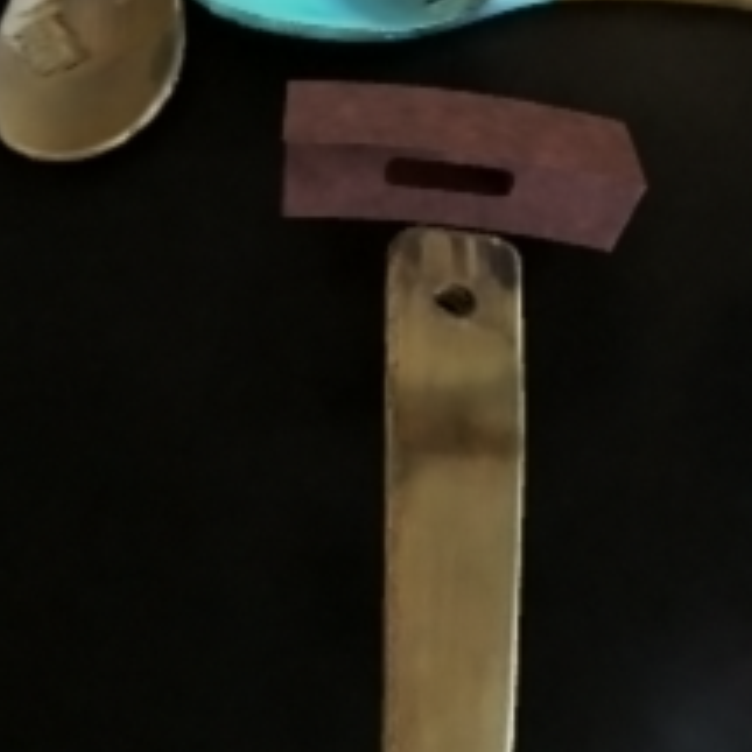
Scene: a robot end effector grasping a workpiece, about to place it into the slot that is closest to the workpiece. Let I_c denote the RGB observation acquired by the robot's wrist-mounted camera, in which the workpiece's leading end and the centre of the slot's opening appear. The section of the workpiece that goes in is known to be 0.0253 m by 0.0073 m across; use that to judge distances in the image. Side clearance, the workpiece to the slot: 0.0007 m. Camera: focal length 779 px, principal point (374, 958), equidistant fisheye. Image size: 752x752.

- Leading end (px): (455, 235)
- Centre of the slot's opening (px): (449, 176)
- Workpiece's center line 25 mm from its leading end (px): (454, 339)
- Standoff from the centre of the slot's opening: 20.5 mm
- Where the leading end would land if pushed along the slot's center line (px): (448, 177)

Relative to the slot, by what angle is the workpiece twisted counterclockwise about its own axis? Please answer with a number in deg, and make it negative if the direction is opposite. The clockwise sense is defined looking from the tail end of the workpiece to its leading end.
-3

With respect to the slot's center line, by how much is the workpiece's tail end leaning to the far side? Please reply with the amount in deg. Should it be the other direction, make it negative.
15

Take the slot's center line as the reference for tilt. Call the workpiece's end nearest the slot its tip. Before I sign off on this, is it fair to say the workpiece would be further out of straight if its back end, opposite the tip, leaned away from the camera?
Yes

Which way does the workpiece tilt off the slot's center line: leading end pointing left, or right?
Right
